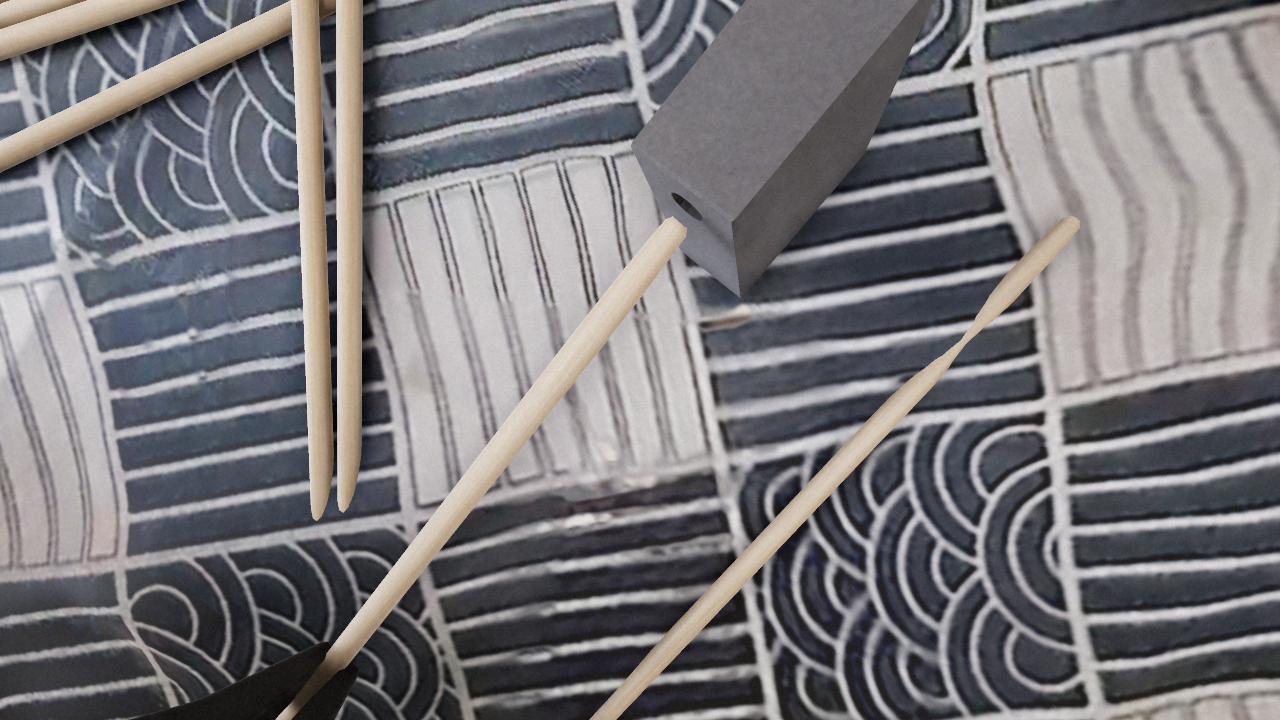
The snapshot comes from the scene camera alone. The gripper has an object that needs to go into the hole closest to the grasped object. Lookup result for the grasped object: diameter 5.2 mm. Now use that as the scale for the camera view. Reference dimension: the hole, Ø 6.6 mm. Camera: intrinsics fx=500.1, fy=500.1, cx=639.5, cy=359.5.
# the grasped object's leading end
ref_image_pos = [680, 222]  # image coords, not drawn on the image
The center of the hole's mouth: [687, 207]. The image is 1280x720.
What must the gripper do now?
Swing the object's rear end 12 degrees toward the camera, pivoting on its leading end. Move the object 1 mm left and 2 mm away from the camera. Then guide it straight in.
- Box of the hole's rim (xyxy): [671, 192, 703, 221]
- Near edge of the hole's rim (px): [690, 203]
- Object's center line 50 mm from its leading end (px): [501, 450]
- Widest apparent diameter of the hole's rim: 42 px
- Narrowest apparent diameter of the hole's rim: 9 px
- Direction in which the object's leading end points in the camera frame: [0.62, -0.74, -0.28]
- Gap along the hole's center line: 3 mm
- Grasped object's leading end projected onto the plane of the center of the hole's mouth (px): [692, 207]
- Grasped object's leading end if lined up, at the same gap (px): [675, 221]
